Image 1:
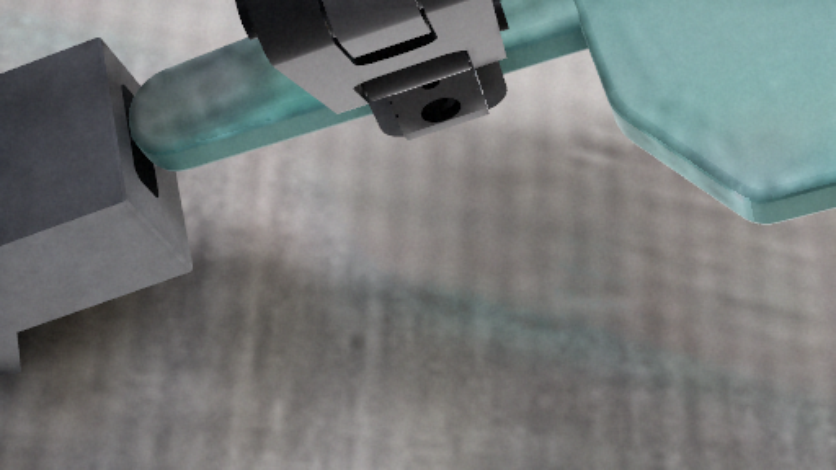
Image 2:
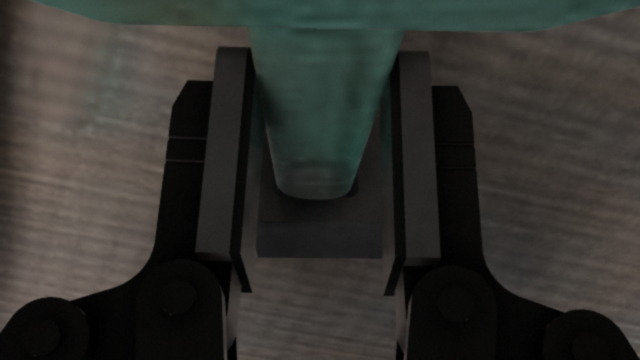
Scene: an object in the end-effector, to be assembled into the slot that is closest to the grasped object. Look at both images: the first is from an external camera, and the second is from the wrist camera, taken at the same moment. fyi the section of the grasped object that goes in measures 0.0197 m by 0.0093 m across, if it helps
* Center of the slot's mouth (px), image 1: (140, 140)
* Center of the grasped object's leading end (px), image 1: (136, 134)
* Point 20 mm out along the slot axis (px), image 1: (244, 102)
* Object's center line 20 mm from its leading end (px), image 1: (241, 98)
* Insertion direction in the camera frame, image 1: [-0.94, 0.32, 0.14]
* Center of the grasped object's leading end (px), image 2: (314, 183)
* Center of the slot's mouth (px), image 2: (315, 177)
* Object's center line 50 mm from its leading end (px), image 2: (320, 91)
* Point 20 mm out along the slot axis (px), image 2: (316, 146)
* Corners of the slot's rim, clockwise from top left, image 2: (273, 157), (358, 157), (358, 197), (272, 196)
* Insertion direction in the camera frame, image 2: [-0.01, 0.34, 0.94]
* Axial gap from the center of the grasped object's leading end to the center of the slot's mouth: 0.1 mm
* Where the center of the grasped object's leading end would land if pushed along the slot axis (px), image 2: (314, 183)
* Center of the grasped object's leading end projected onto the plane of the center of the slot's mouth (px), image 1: (135, 134)

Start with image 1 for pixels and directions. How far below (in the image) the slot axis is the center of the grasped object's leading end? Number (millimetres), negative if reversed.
-1.2

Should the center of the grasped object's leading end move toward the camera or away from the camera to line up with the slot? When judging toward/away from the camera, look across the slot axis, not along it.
Away

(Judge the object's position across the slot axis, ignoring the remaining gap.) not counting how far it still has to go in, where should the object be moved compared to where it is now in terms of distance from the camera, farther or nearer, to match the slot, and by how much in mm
farther, 1.2 mm
